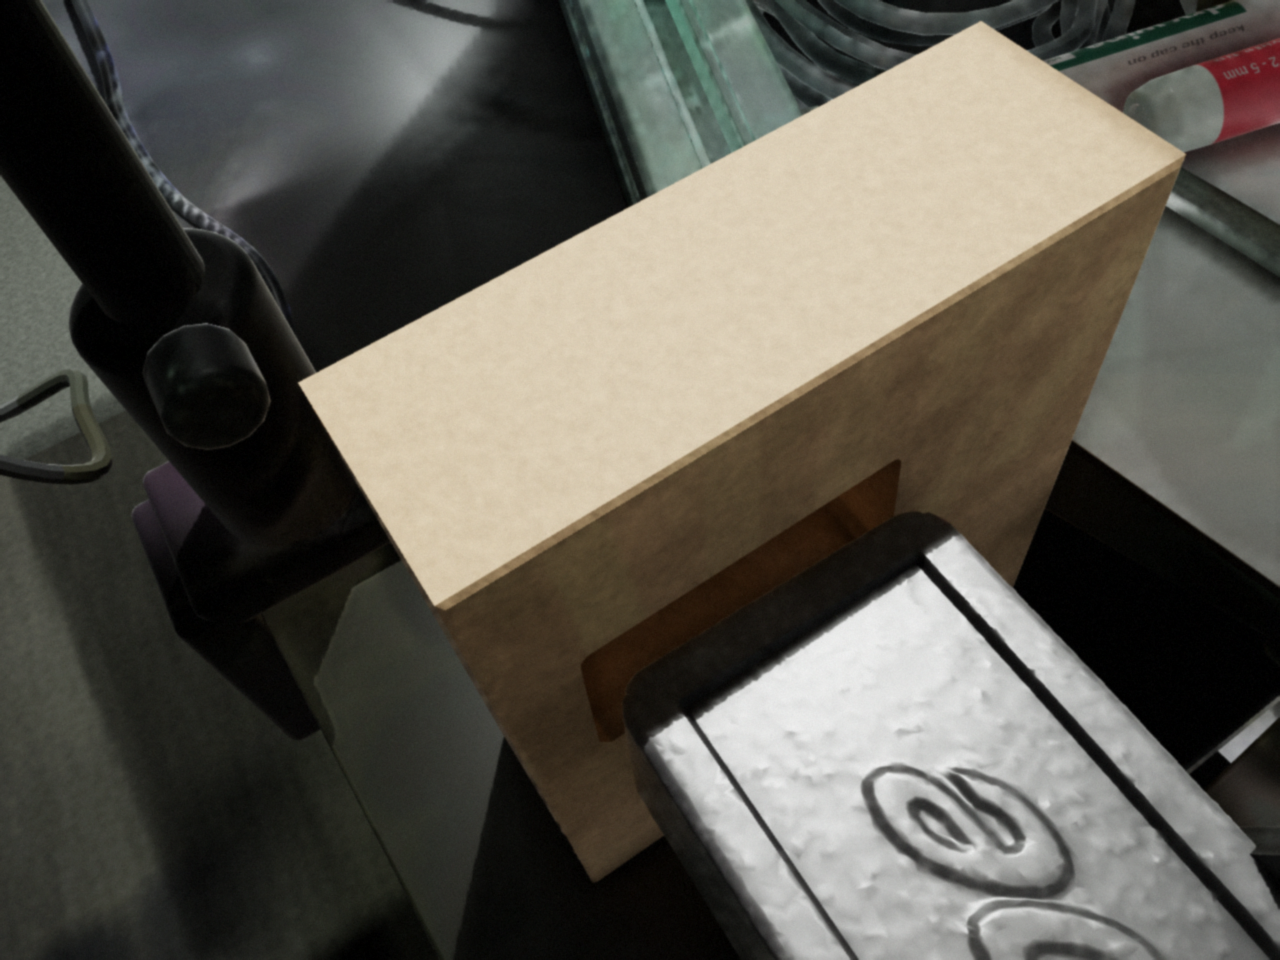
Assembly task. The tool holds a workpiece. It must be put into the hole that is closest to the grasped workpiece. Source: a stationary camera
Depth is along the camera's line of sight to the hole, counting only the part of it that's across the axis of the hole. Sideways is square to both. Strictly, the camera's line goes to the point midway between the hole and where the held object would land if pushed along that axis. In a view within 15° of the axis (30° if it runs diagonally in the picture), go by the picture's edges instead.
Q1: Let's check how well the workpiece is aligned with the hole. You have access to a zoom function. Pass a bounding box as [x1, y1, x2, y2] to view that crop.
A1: [340, 280, 1020, 960]
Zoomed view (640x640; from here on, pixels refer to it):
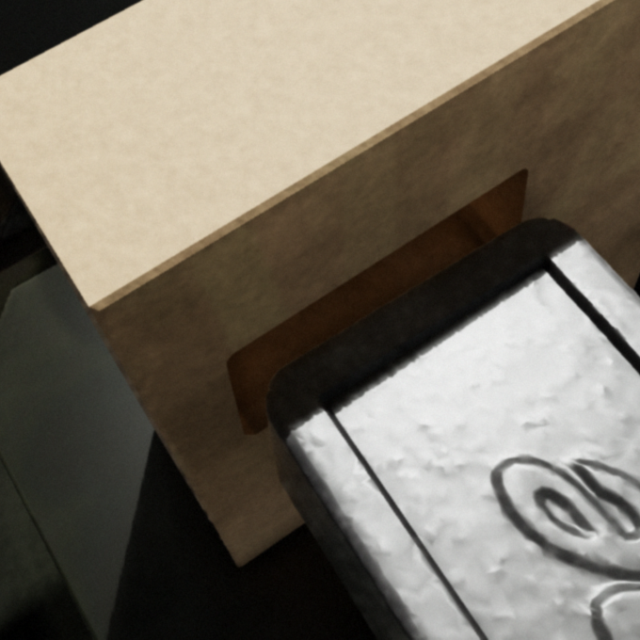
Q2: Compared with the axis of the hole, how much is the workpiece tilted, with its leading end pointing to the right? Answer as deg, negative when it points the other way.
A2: 1
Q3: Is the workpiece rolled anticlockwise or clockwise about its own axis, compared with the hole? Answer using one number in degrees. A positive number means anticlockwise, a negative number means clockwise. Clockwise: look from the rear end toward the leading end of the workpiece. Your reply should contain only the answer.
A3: 0
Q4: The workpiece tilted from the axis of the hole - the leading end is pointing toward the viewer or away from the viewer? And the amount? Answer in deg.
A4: 1° away
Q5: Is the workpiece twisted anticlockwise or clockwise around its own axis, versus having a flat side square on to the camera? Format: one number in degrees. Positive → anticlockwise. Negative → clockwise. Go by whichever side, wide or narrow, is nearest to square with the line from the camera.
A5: -15
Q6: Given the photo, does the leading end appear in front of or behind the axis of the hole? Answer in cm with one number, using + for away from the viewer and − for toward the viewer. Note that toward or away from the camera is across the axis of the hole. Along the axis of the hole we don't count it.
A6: 0.24
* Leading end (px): (399, 329)
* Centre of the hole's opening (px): (384, 307)
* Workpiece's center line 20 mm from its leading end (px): (483, 438)
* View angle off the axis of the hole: 68°
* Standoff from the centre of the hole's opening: 0.33 cm
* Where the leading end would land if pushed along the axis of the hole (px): (386, 313)
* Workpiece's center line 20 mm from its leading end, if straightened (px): (486, 436)
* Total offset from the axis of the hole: 0.24 cm
